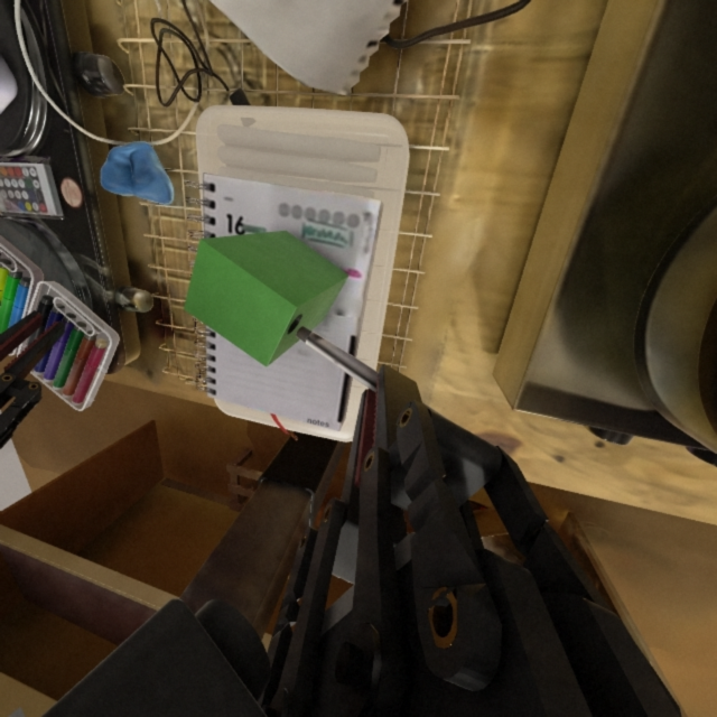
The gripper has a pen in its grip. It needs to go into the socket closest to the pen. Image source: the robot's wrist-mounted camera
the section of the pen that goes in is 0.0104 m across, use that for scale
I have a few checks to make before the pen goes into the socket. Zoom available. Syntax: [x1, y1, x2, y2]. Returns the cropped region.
[260, 290, 380, 410]
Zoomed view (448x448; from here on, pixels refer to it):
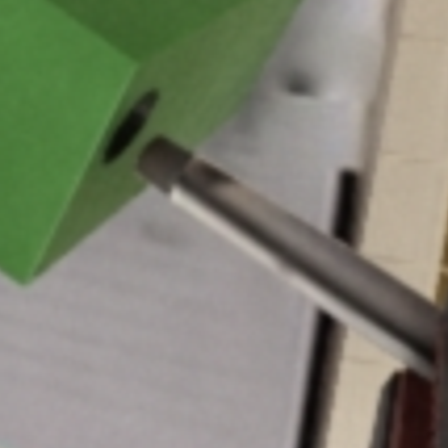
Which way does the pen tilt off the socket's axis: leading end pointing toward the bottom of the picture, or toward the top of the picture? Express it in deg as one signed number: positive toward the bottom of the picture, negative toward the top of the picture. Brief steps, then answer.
Leading end at (146, 151)
30 mm back along its center line: (307, 259)
If it were straight, that would be at (304, 263)
The difference has a component of 5.3 px toward the top of the picture
At about 6.45 px/mm, that's 5.3 / 6.45 = 0.8 mm
Its tail end leans asin(0.8 / 30) = 2° that way, so its leading end points toward the bottom of the picture
Final answer: 2
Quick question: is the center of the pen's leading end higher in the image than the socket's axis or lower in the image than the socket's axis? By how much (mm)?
lower, 1.7 mm
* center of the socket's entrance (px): (130, 127)
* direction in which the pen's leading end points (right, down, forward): [-0.83, -0.55, 0.00]
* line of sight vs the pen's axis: 77°
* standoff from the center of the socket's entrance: 5.5 mm
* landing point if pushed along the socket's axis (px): (117, 131)
